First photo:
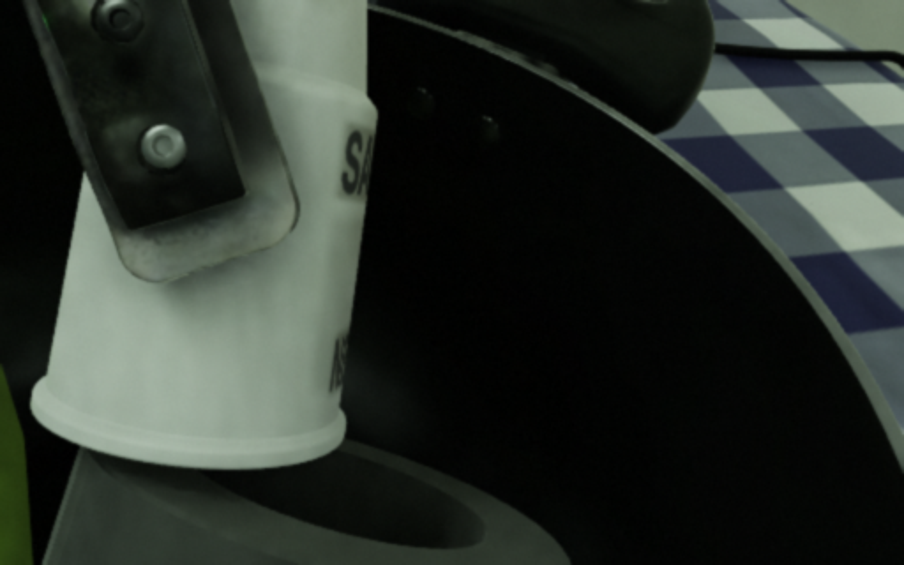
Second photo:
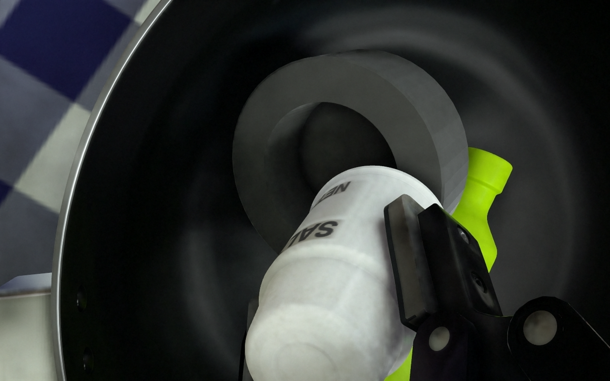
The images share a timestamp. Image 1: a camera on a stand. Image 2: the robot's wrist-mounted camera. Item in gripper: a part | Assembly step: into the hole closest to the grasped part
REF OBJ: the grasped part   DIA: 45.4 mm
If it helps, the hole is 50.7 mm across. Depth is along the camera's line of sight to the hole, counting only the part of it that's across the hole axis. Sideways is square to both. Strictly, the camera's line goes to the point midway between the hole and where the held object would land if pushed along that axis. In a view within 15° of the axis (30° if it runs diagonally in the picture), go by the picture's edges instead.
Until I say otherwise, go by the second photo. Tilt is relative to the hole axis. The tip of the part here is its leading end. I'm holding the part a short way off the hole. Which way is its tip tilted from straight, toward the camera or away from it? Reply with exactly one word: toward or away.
away
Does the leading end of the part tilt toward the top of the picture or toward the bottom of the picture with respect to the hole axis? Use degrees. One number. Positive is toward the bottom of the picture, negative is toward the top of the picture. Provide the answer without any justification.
-8
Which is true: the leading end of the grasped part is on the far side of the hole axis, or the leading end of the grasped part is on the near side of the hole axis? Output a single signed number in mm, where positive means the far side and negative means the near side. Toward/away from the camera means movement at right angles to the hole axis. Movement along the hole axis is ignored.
-6
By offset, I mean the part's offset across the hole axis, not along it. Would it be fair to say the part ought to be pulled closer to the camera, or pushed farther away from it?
pushed
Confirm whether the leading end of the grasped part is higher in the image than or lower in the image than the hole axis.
lower
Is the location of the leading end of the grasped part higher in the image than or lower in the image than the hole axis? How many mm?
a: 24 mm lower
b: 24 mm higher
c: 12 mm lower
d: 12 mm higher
a
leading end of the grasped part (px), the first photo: (195, 415)
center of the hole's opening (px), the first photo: (338, 483)
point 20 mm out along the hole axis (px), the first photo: (375, 366)
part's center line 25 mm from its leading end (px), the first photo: (221, 253)
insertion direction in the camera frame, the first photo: [-0.30, 0.95, -0.02]
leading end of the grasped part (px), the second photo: (377, 233)
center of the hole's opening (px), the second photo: (327, 177)
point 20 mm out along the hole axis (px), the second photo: (297, 194)
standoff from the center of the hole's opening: 6 mm
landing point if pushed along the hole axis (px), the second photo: (383, 227)
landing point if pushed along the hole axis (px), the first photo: (184, 451)
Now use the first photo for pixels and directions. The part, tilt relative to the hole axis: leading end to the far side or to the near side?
far side
